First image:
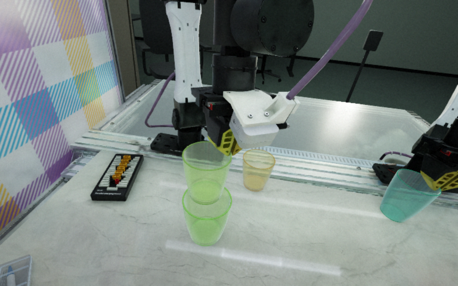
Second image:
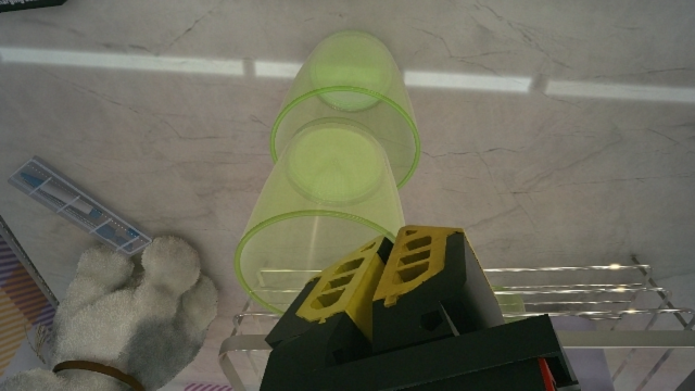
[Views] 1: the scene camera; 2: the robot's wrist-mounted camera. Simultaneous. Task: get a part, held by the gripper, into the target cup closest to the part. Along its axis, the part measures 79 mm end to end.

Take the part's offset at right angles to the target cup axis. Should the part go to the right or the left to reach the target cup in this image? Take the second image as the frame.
The right
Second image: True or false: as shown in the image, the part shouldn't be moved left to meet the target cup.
True
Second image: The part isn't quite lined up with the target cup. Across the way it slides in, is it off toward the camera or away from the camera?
toward
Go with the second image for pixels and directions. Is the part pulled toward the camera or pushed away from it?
pulled
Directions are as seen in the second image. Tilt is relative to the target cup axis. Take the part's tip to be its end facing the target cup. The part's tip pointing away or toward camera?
away
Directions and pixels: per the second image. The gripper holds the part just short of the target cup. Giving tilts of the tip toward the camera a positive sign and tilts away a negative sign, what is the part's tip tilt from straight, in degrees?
-2°
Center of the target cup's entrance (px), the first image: (207, 198)
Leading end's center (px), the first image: (205, 193)
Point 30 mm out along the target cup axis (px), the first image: (208, 185)
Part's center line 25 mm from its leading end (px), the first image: (206, 181)
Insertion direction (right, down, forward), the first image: [-0.09, 0.83, 0.55]
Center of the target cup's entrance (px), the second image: (344, 153)
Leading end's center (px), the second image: (336, 158)
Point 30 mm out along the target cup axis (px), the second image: (341, 190)
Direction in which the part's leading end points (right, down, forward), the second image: [0.05, -0.67, 0.74]
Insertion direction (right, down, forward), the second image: [0.05, -0.69, 0.72]
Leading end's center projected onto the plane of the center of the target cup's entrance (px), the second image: (337, 148)
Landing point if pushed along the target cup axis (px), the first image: (205, 196)
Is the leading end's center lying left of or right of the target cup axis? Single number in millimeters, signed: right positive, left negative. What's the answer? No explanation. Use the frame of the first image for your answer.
-3.6
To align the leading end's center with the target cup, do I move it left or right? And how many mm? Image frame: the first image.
3.6 mm right
